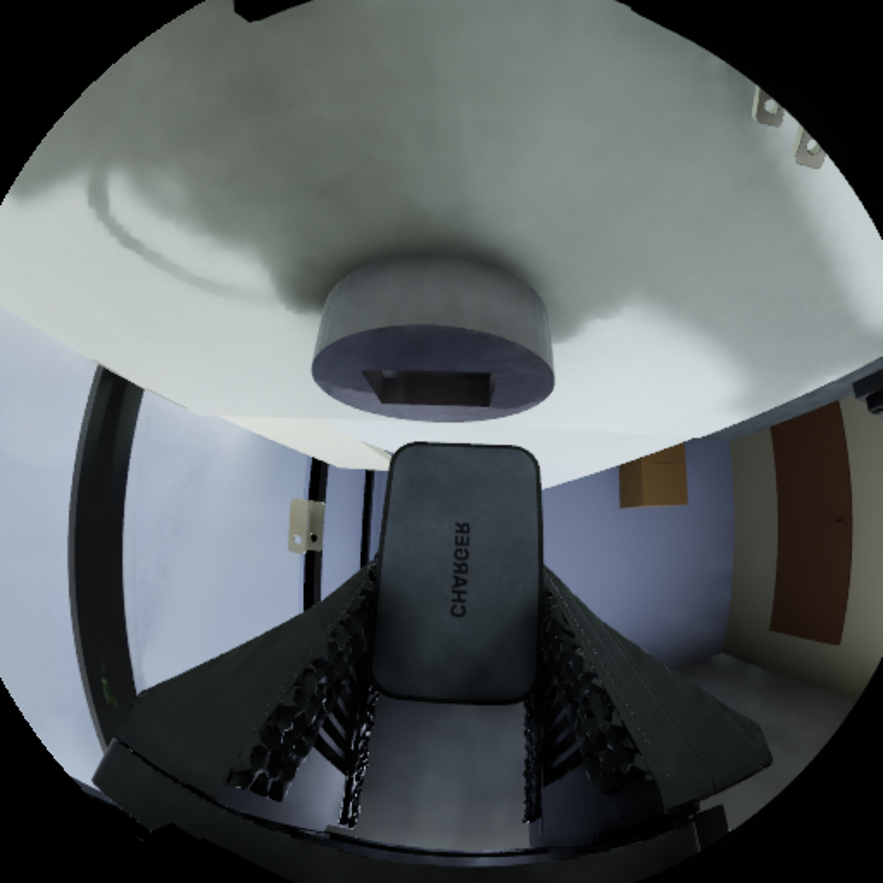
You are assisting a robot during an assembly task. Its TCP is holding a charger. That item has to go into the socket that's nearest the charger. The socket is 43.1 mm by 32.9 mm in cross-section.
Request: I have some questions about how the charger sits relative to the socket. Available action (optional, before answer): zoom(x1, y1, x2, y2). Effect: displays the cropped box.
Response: zoom(240, 270, 780, 810)
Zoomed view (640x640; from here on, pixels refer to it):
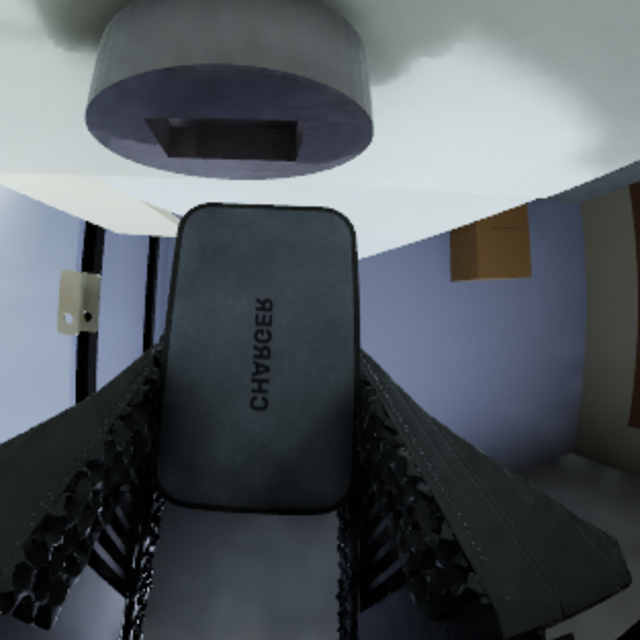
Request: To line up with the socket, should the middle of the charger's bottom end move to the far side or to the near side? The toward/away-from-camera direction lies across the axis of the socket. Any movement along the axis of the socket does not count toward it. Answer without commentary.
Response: far side
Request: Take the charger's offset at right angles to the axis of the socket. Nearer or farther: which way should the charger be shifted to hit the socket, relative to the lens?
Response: Farther
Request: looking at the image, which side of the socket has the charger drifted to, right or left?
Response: right
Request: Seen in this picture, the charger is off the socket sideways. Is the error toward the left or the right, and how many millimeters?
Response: Toward the right, 11.6 mm
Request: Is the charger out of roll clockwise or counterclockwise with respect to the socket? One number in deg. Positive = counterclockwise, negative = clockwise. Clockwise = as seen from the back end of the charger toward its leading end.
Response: +1
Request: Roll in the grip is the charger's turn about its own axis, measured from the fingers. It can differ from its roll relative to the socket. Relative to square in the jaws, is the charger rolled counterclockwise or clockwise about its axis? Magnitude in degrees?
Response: 0 degrees
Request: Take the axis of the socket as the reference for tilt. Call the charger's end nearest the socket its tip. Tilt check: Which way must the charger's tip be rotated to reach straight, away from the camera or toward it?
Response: The tip must be rotated 15° toward the camera.
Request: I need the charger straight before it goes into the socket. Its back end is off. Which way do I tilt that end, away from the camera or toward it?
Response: Away from the camera.
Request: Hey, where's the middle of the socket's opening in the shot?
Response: [228, 141]
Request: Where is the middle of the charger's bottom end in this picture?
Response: [266, 229]
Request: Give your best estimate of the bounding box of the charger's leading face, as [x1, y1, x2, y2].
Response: [194, 199, 342, 252]
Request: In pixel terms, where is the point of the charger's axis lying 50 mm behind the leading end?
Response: [256, 431]
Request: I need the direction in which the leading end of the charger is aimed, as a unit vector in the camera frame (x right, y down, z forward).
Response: [0.06, -0.88, 0.47]
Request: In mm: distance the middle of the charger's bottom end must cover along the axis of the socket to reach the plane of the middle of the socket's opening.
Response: 27.2 mm
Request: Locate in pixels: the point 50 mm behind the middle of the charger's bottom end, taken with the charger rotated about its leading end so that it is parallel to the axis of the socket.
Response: [257, 421]
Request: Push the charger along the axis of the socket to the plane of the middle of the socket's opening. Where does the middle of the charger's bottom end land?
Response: [269, 131]
